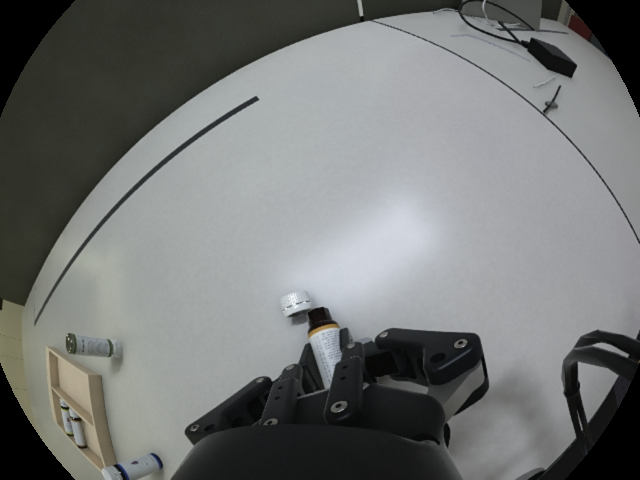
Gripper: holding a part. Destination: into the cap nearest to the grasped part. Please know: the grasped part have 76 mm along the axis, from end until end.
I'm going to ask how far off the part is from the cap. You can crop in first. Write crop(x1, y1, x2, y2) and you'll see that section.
crop(260, 270, 380, 390)
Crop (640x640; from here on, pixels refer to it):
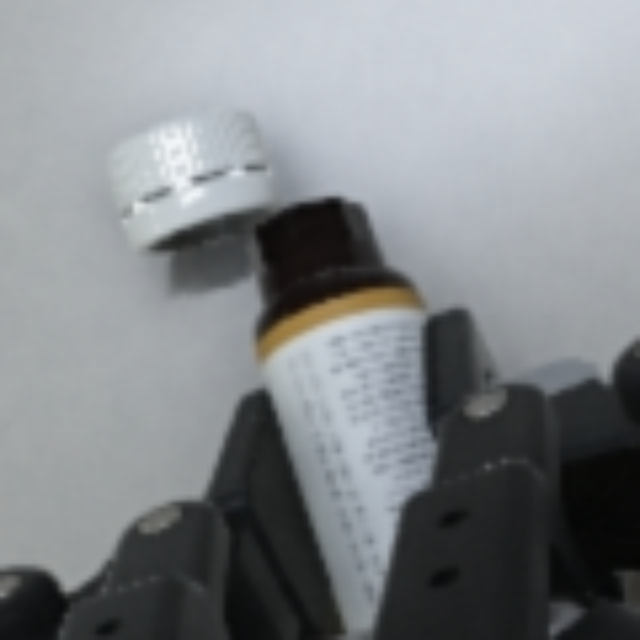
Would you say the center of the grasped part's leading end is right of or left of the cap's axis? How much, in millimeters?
12.8 mm right
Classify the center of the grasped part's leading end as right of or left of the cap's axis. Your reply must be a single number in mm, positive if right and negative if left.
12.8
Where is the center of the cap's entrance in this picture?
(210, 231)
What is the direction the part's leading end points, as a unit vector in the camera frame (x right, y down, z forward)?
[-0.30, -0.69, 0.66]
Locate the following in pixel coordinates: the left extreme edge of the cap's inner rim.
(148, 251)
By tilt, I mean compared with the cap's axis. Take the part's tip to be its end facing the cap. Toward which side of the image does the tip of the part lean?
Right
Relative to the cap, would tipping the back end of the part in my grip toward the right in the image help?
Yes
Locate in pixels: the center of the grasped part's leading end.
(305, 228)
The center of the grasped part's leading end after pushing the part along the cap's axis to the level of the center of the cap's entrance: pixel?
(297, 205)
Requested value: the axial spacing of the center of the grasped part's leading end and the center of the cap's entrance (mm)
3.6
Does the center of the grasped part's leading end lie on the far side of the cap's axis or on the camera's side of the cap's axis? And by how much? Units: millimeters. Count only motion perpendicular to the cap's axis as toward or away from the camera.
Unclear from this view: probably between 12.0 mm to the camera's side and 7.0 mm to the far side. I'd look again from closer, or from another side.
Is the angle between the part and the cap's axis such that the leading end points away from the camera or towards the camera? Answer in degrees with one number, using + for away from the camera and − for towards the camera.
17
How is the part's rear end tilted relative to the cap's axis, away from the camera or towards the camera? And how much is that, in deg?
17° towards
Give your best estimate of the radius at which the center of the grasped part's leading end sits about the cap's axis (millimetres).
13.1
